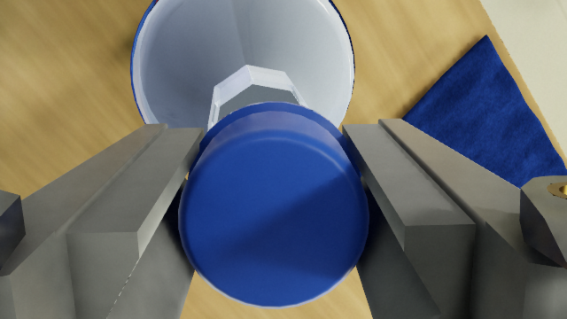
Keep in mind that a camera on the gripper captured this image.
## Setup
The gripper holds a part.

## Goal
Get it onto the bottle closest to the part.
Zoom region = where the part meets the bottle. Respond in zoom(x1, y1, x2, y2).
zoom(130, 40, 390, 300)
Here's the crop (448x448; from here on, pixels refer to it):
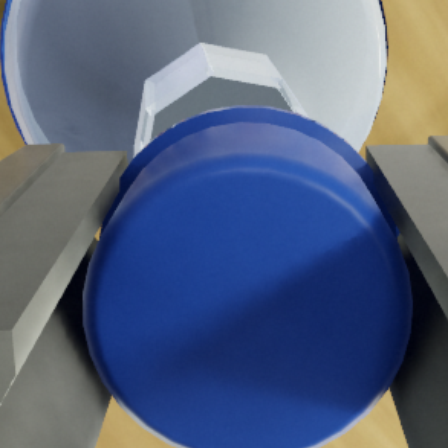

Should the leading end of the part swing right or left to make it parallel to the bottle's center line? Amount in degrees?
Left, 4.6°

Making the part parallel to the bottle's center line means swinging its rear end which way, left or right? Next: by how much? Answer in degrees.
Right, 4.6°

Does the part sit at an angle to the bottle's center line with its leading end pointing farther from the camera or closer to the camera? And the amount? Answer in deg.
Farther, 7.2°

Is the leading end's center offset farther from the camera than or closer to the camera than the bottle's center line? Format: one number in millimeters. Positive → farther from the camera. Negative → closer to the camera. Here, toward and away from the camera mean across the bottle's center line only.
2

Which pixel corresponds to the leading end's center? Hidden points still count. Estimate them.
(248, 250)

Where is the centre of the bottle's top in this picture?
(228, 159)

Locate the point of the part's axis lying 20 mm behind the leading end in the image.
(248, 310)

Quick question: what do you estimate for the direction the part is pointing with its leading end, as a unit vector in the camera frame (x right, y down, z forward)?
[-0.01, -0.24, 0.97]

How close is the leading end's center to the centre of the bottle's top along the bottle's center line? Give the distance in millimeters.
30 mm

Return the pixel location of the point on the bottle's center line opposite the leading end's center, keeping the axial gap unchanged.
(250, 232)

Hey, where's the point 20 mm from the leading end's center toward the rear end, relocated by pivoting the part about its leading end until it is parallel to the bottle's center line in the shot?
(271, 328)

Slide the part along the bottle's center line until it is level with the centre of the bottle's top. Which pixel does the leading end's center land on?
(226, 174)
